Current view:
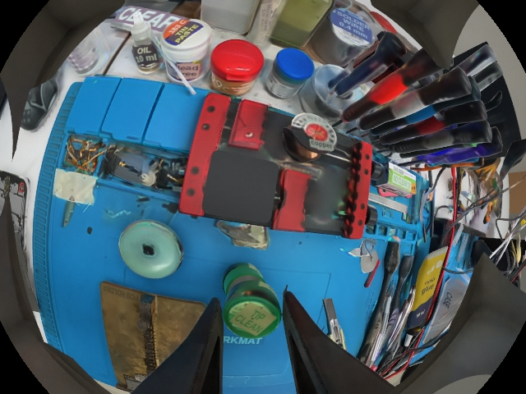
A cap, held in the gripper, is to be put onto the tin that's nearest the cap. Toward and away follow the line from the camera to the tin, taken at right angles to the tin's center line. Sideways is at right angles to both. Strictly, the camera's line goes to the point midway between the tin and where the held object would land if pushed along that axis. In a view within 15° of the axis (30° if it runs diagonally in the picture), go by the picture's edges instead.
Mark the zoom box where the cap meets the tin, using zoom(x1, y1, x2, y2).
zoom(190, 240, 290, 340)
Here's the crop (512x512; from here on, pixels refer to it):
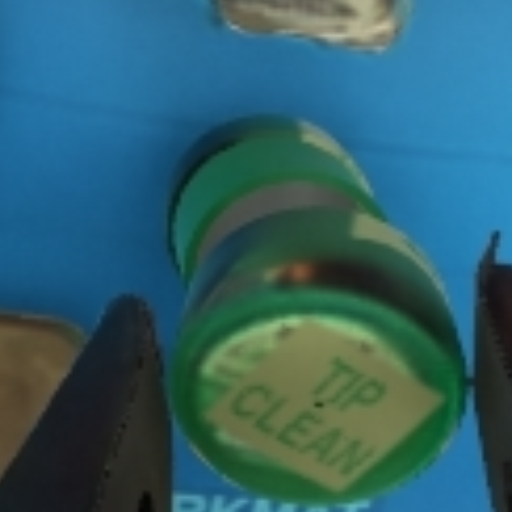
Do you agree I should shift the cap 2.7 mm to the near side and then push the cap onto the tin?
No. Swing the cap's rear end 11 deg right and 4 deg to the far side, pivoting on its leading end. Then make that move, and guide it straight on.
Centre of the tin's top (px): (292, 270)
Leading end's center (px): (317, 325)
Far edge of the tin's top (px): (332, 352)
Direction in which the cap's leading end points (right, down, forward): [-0.06, 0.04, 1.00]
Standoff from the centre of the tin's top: 10.2 mm
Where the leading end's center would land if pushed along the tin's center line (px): (299, 288)
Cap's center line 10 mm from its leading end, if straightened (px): (337, 368)
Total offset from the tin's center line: 2.7 mm
